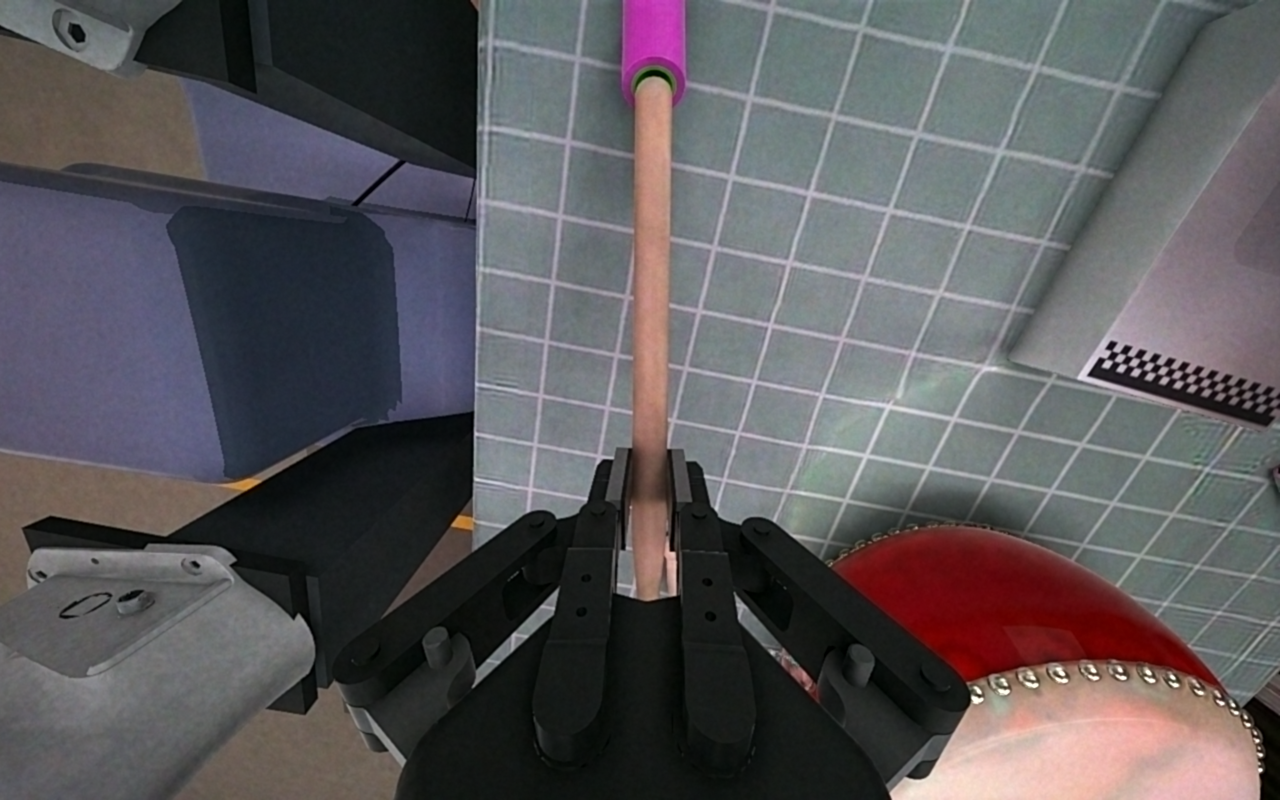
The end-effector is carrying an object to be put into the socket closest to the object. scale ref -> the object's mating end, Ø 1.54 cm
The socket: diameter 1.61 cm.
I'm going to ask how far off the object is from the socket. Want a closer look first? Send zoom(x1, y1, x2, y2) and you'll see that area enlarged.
zoom(490, 0, 720, 230)
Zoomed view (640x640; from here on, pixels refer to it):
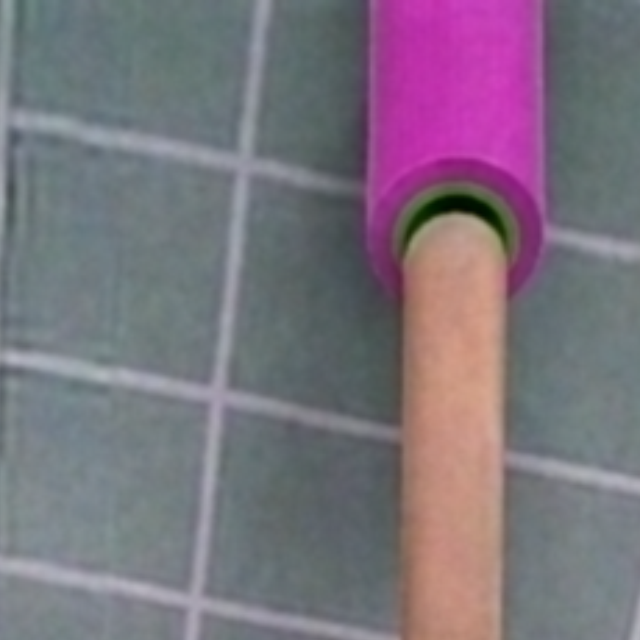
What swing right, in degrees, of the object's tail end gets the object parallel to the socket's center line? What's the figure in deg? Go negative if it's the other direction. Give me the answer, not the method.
0.5
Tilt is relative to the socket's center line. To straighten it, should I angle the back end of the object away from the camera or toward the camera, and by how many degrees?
Toward the camera, 10.0 degrees
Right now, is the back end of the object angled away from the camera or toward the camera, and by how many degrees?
Away from the camera, 10.0 degrees
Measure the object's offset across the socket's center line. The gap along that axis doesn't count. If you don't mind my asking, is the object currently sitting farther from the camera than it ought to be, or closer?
closer
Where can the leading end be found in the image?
(455, 239)
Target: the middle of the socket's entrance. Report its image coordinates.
(455, 244)
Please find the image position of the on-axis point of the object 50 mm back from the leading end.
(452, 577)
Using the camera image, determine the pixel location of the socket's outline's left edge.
(404, 245)
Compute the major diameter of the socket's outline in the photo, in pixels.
103 px
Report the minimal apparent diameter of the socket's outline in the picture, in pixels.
95 px
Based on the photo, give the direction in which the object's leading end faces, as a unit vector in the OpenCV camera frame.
[0.01, -1.00, -0.03]
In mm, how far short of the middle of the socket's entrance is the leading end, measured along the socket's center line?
7.1 mm
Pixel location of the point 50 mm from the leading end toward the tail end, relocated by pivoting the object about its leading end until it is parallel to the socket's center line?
(455, 544)
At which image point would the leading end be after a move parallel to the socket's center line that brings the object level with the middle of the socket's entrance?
(455, 198)
